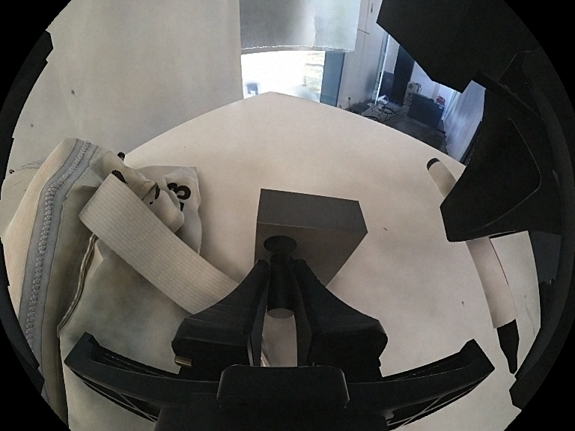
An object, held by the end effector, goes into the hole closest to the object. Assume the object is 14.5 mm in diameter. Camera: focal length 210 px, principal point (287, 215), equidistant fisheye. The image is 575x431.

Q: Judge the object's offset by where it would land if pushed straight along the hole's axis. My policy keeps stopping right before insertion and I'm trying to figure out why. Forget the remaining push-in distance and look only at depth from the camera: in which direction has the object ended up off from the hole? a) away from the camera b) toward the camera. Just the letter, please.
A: a
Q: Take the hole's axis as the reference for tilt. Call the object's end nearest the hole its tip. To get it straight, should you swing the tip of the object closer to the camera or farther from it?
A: closer
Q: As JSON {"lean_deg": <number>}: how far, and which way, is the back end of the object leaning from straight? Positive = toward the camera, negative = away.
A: {"lean_deg": 9}
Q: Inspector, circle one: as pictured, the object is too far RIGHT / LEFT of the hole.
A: Right
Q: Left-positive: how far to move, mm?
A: 0.9 mm
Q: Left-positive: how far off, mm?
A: -0.9 mm
